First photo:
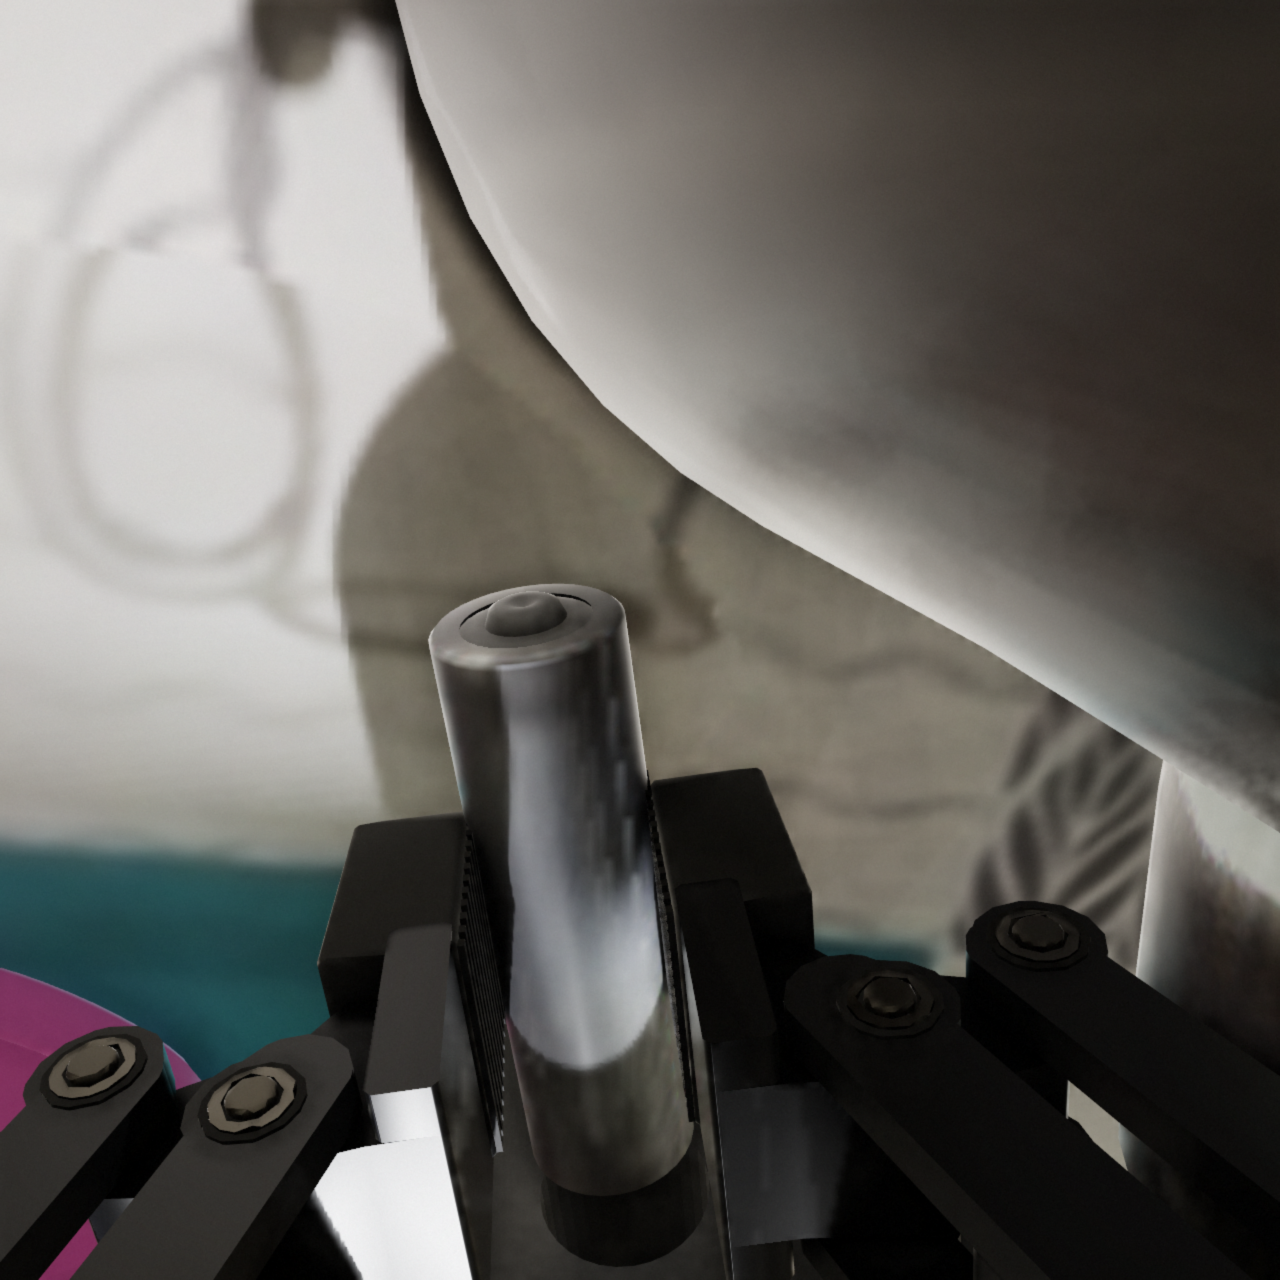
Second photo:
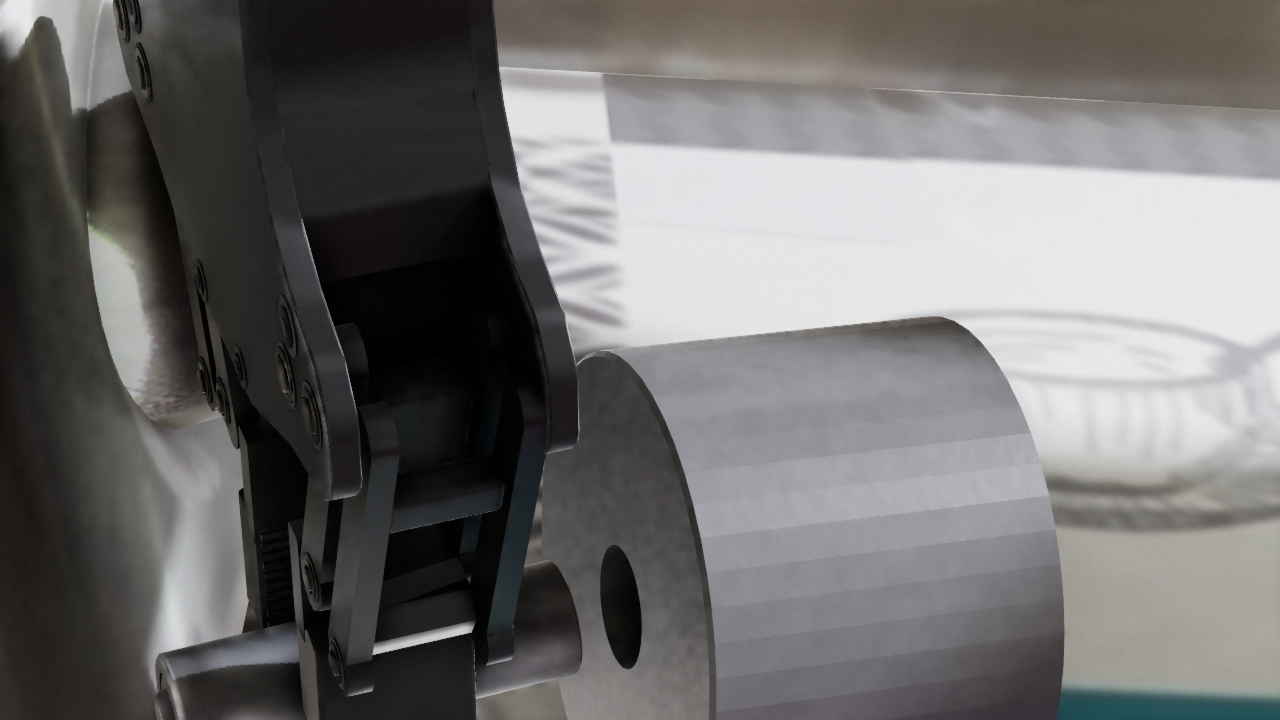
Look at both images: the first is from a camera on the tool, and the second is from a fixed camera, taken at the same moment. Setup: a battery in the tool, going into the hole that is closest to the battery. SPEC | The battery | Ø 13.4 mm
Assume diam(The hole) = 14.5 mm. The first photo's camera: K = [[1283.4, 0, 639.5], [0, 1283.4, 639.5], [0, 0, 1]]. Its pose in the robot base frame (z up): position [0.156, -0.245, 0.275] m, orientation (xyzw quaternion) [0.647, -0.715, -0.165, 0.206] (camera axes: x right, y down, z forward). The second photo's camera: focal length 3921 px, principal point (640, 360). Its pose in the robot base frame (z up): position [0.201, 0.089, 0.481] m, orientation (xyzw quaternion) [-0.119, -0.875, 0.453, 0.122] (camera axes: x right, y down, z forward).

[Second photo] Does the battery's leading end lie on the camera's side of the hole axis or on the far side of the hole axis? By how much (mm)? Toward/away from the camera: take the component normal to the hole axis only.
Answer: camera's side, 0.3 mm
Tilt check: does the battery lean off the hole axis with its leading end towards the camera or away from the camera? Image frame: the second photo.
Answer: towards
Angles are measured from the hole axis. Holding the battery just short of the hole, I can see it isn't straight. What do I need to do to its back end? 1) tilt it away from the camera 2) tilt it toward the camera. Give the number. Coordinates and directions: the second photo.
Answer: 2
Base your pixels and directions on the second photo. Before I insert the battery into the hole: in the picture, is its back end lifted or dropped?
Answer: Dropped
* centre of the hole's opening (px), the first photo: (624, 1187)
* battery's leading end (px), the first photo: (613, 1134)
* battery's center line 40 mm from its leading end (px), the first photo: (540, 706)
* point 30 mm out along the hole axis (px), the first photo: (590, 927)
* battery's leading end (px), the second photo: (564, 616)
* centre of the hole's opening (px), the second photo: (620, 607)
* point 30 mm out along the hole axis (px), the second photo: (370, 638)
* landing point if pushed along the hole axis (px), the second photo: (621, 609)
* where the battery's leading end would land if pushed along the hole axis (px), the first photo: (620, 1188)
